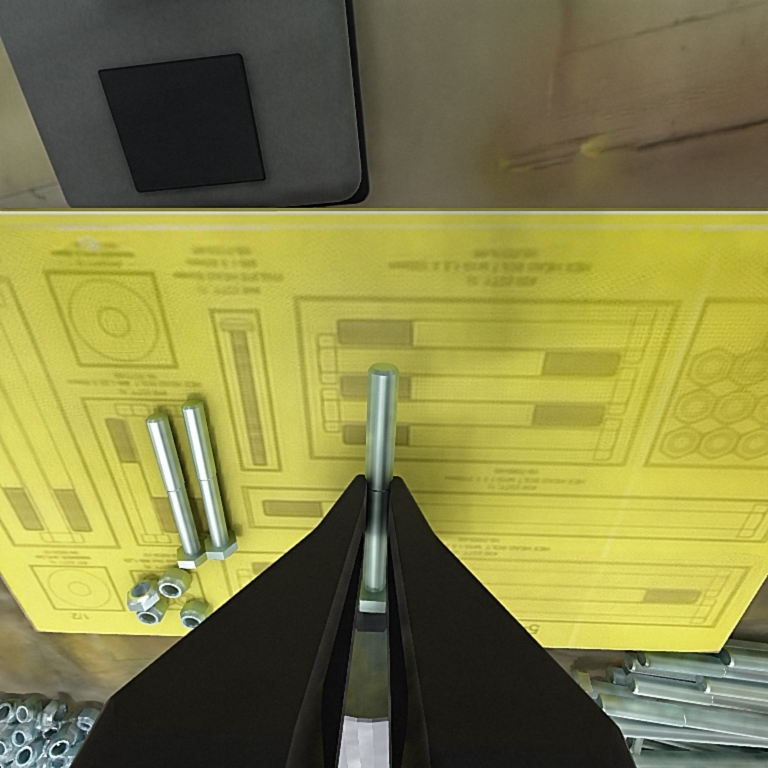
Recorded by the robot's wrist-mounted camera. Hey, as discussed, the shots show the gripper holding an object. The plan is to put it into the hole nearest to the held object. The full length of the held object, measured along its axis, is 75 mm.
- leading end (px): (373, 595)
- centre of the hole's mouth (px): (372, 609)
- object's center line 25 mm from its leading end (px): (376, 531)
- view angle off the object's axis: 40 deg
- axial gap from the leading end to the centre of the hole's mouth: 6.6 mm
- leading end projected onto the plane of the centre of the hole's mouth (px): (374, 608)

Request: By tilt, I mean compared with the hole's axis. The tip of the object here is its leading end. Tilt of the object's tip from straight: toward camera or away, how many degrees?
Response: Toward, 5°

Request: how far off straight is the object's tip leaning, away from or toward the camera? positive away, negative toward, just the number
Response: -5°

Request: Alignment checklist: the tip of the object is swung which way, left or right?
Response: left

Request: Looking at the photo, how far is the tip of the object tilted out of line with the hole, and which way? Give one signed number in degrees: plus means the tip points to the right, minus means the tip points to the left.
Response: -3°
